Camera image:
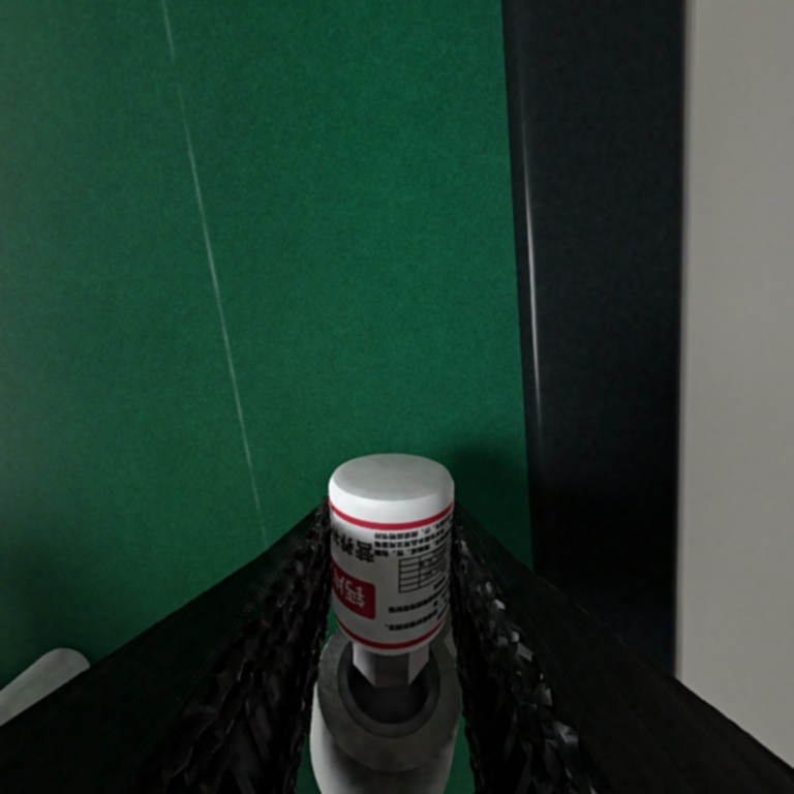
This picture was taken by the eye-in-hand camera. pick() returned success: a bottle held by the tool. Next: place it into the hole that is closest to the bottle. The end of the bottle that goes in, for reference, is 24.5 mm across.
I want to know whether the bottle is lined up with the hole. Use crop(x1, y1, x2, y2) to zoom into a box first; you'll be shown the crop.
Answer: crop(150, 320, 600, 770)
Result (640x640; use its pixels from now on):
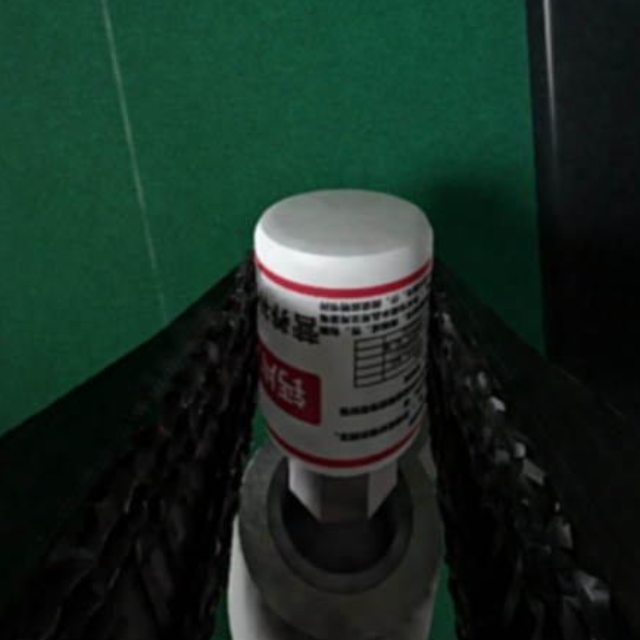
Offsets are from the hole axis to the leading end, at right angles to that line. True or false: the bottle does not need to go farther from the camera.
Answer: True
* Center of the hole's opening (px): (340, 497)
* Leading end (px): (342, 463)
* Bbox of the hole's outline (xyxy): [280, 440, 399, 574]
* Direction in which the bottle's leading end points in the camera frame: [-0.01, 0.99, 0.13]
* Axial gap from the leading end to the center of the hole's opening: 3.3 mm
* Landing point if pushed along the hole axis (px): (341, 476)
